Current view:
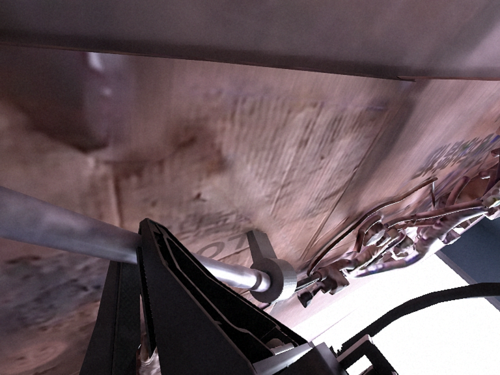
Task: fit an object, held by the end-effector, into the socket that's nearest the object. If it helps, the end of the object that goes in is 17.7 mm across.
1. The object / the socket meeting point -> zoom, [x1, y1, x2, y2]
[200, 230, 300, 330]
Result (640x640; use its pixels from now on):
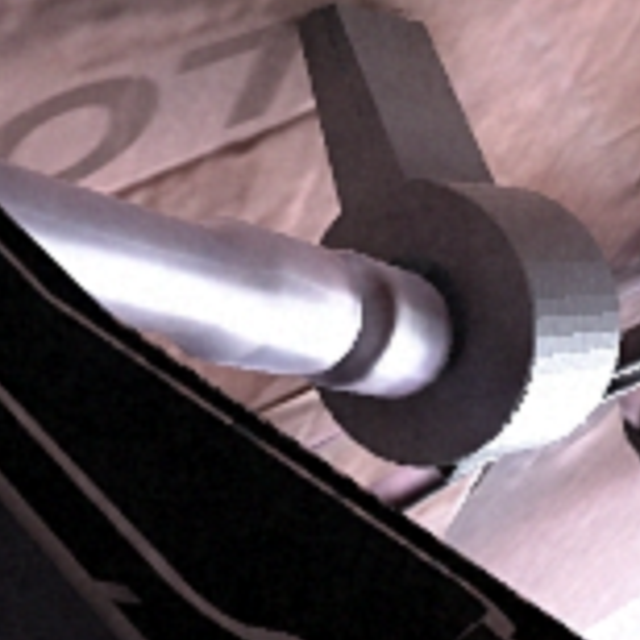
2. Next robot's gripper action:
Tilt the object's rear end 6 degrees toward the bottom of the picture and 13 degrees further from the camera, pivoting on its leading end. Move the object 1.7 mm toward the top of the picture and 1.0 mm nearer to the camera. Then push it straight in.
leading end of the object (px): (396, 333)
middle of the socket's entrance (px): (412, 320)
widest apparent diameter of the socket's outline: 132 px
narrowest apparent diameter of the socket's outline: 108 px
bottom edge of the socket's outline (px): (417, 388)
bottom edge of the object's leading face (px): (399, 397)
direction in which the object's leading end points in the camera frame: [0.34, 0.39, 0.86]
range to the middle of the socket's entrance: 27.1 cm
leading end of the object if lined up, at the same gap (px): (401, 321)
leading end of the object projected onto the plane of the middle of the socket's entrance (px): (407, 332)
